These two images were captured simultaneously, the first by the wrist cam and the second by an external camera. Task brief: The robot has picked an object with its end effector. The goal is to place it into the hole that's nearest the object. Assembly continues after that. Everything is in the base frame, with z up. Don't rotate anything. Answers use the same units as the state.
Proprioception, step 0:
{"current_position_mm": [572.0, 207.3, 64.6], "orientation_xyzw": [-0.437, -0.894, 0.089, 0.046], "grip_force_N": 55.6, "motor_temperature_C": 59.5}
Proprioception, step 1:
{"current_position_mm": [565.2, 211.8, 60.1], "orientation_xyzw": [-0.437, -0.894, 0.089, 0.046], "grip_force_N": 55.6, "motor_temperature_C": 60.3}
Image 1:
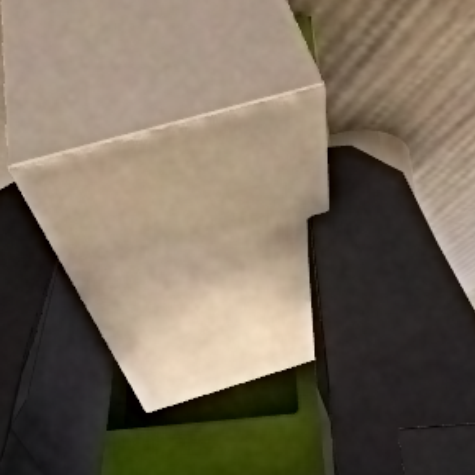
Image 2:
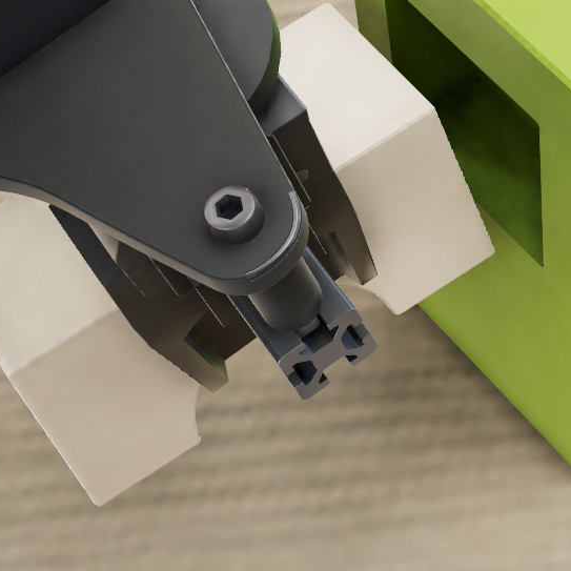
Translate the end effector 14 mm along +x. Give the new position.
[579.2, 211.8, 60.1]
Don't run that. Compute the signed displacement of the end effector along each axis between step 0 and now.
[-6.8, 4.5, -4.5]
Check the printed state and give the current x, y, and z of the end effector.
[565.2, 211.8, 60.1]
